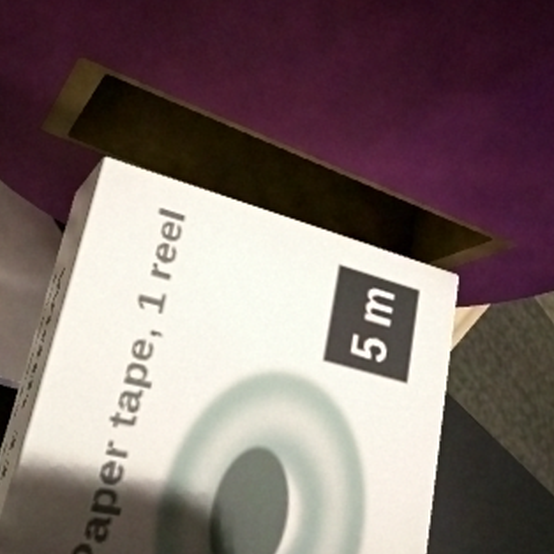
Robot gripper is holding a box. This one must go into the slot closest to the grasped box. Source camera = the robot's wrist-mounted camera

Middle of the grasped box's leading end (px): [270, 231]
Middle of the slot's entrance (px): [284, 188]
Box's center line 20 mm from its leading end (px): [240, 384]
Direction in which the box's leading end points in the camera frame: [0.20, -0.93, 0.30]
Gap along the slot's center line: 1.5 mm
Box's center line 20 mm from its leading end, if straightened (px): [240, 382]

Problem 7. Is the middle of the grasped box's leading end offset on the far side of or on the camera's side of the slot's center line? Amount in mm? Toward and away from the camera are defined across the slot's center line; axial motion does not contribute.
10.0 mm to the far side

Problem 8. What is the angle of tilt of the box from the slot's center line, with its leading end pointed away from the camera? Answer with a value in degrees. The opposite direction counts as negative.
-4

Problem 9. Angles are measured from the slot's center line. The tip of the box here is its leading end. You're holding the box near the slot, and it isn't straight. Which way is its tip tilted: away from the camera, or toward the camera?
toward

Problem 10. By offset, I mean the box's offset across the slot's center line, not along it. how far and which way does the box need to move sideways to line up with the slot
0.6 mm right

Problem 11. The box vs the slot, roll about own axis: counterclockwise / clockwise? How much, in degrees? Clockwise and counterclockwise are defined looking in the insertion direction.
2 deg counterclockwise

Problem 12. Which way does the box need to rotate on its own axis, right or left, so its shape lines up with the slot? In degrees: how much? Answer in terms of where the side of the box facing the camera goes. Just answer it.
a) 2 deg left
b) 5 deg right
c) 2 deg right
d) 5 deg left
c
